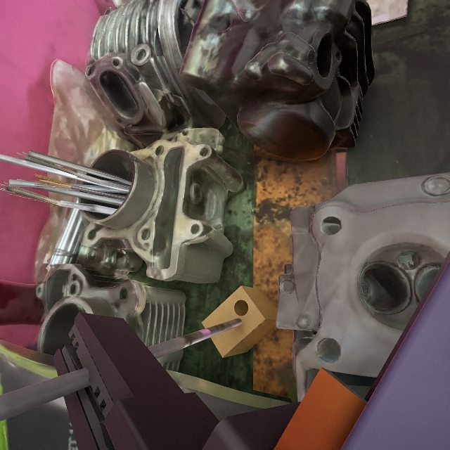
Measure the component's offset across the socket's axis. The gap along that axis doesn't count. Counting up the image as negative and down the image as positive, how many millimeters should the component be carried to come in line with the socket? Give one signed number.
-9.3 mm

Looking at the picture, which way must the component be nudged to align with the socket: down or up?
Up

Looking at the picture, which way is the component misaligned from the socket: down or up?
Down

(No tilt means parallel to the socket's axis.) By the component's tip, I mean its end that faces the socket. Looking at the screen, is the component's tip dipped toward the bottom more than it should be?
No

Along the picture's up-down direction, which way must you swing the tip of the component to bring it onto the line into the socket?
Downward

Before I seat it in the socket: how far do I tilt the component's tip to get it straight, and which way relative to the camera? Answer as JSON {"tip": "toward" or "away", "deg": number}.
{"tip": "toward", "deg": 8}

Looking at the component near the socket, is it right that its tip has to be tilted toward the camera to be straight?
Yes
